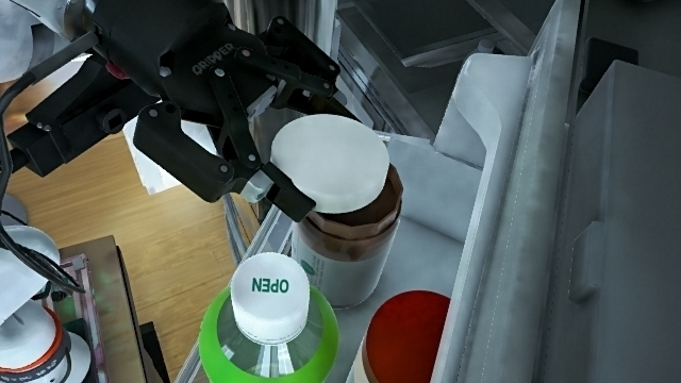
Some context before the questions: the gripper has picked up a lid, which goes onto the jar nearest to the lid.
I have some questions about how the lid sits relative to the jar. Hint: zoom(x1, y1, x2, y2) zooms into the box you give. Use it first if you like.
zoom(170, 0, 460, 290)
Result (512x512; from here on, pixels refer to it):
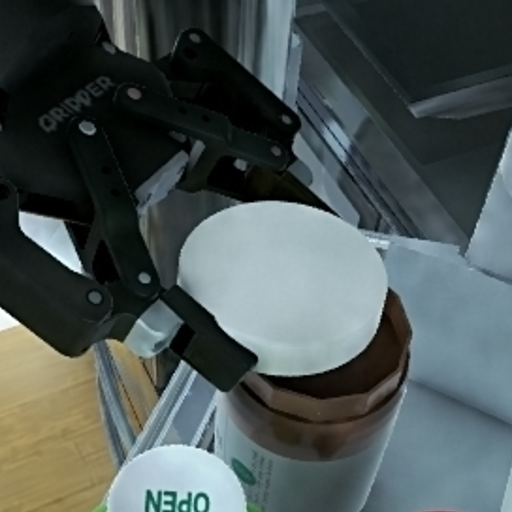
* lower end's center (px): (279, 298)
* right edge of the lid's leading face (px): (380, 315)
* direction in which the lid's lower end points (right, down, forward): [-0.13, 0.67, 0.73]
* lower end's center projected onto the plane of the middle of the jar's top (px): (278, 309)
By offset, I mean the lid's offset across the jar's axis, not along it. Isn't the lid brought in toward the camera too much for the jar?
No
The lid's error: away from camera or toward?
Away from the camera.
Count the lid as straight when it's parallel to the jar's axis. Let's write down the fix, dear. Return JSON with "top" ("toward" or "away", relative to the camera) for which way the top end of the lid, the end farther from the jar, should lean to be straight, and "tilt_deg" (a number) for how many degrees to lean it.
{"top": "toward", "tilt_deg": 6.5}
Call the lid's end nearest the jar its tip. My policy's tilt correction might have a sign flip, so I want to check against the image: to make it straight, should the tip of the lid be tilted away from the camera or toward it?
The tip should be tilted away from the camera.
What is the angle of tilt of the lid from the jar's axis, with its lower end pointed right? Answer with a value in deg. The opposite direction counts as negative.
-0.8
